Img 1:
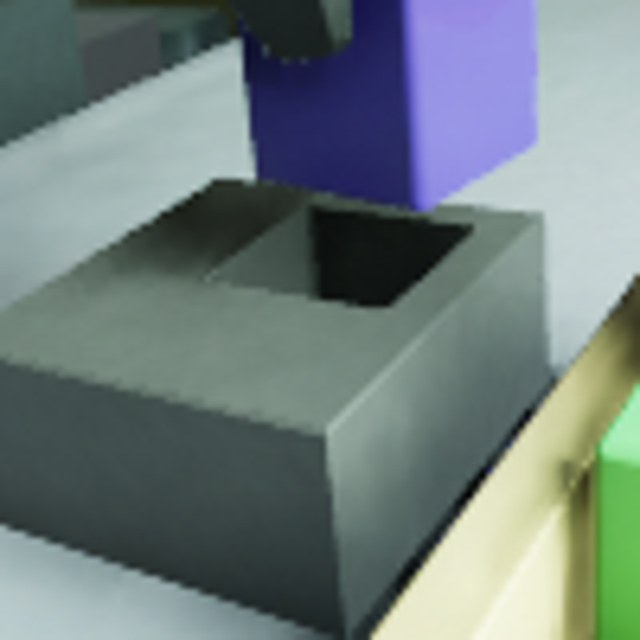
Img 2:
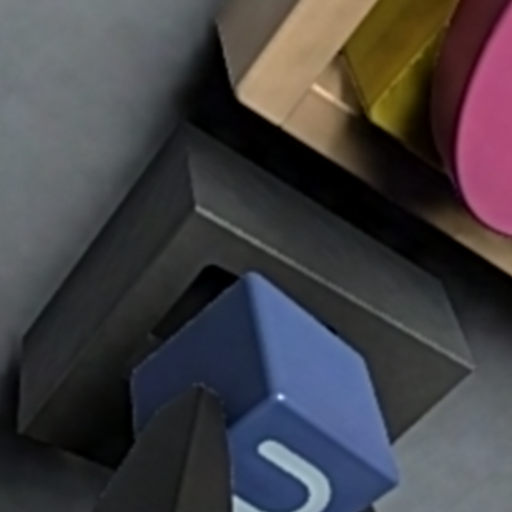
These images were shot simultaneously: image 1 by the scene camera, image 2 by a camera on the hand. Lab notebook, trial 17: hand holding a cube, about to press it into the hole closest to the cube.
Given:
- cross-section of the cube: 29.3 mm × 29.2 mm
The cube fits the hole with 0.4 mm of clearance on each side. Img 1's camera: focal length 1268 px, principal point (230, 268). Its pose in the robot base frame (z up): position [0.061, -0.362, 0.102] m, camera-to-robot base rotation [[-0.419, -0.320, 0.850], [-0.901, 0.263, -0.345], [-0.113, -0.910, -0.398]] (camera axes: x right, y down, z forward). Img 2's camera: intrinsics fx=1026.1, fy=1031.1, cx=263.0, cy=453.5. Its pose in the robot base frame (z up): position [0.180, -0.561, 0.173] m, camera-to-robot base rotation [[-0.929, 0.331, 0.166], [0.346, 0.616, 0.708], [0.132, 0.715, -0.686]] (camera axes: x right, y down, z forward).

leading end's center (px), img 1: (395, 163)
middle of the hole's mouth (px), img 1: (341, 252)
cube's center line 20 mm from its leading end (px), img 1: (387, 22)
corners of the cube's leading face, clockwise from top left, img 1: (249, 181), (373, 120), (542, 145), (423, 217)
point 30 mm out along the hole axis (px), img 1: (324, 50)
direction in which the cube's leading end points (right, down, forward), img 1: [0.11, 0.91, 0.40]
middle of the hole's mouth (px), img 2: (228, 354)
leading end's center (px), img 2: (248, 366)
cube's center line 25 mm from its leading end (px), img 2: (268, 473)
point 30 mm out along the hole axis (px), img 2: (248, 473)
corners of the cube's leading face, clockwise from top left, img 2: (125, 374), (250, 265), (367, 358), (245, 451)
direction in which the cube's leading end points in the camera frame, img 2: [-0.14, -0.71, 0.69]
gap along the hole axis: 13.2 mm
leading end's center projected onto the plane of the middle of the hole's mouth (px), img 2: (239, 317)
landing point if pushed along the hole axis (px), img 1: (401, 250)

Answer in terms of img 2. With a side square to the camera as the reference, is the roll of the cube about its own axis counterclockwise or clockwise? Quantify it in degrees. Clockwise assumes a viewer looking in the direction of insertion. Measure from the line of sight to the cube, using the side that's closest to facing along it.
counterclockwise, 35°

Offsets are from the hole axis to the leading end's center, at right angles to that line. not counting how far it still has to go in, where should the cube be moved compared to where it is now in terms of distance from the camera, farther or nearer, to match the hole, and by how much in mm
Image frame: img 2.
farther, 8.1 mm

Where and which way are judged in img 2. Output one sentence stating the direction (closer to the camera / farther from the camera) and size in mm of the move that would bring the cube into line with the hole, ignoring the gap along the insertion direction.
Move it 8.1 mm farther from the camera.

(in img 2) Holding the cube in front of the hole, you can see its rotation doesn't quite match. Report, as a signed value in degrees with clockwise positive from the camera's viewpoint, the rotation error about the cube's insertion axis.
+9 degrees

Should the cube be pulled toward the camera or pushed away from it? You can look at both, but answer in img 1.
pushed

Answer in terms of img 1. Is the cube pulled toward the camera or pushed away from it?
pulled
